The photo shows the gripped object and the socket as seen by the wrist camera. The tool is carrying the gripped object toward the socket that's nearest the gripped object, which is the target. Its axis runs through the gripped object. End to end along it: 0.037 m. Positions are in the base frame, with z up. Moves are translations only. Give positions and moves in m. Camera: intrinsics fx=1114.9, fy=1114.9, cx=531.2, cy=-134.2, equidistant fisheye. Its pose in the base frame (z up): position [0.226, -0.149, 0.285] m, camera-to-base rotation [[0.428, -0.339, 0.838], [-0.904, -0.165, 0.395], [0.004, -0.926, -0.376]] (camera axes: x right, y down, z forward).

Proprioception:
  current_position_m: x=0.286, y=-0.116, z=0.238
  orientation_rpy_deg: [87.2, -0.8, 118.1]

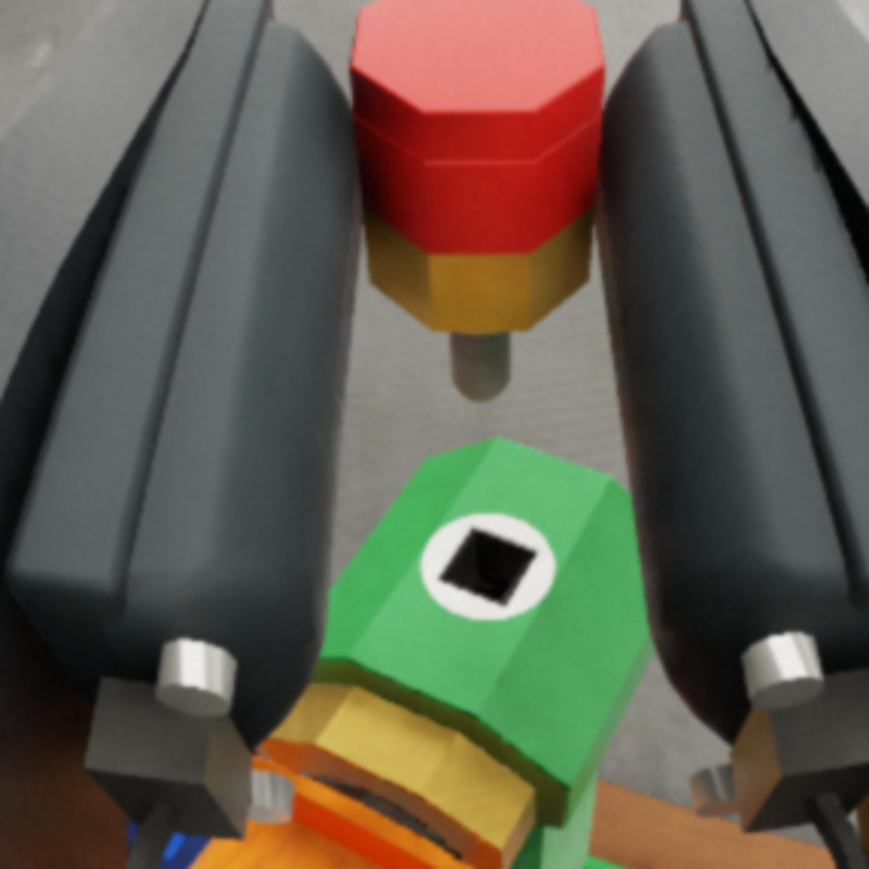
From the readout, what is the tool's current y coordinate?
-0.116
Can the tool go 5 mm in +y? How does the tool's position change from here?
x=0.000, y=0.005, z=0.000
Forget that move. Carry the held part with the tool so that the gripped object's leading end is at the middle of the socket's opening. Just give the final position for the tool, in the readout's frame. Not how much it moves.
x=0.283, y=-0.117, z=0.213
